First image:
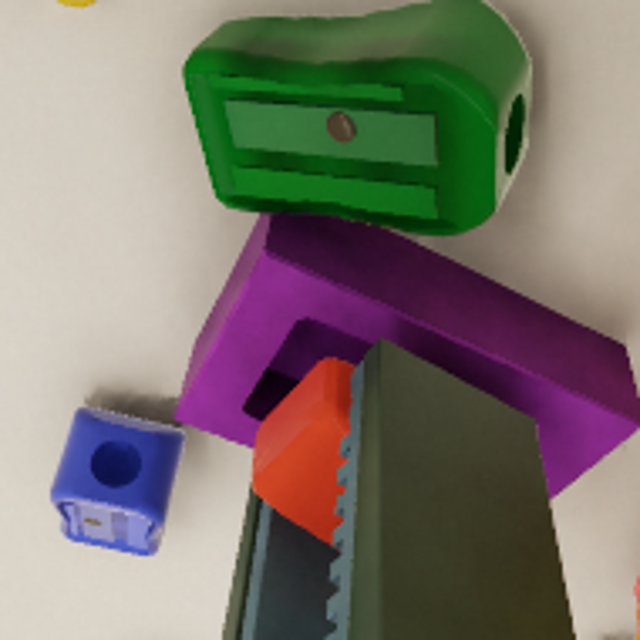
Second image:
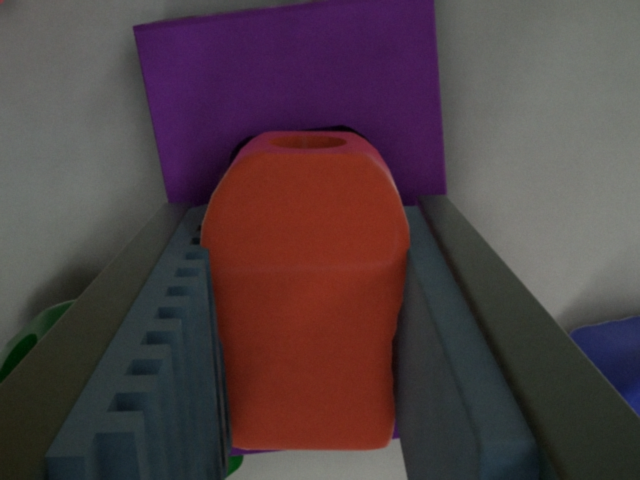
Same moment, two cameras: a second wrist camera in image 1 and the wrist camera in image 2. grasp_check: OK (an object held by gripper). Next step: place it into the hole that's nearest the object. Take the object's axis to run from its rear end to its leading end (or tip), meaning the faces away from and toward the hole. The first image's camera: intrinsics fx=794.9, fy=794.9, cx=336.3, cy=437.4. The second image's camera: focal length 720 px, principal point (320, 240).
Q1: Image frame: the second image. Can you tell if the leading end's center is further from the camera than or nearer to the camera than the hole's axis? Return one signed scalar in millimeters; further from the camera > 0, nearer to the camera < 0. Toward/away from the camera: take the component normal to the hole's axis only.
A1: -1.6
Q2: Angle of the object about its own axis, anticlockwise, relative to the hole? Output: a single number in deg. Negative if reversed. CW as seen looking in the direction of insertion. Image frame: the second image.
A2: -7
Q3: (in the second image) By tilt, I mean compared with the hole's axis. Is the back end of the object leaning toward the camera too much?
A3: Yes
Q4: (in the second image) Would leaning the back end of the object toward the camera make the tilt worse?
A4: Yes
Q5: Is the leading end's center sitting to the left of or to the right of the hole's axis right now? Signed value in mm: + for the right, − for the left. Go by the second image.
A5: -0.6
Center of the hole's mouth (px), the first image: (386, 414)
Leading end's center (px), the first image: (397, 445)
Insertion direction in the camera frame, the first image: [0.07, -0.75, 0.66]
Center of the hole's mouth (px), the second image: (314, 273)
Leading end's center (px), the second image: (309, 277)
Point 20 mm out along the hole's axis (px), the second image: (313, 350)
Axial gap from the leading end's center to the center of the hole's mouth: 5.2 mm
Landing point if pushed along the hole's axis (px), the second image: (309, 261)
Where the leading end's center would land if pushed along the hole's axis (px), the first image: (397, 417)
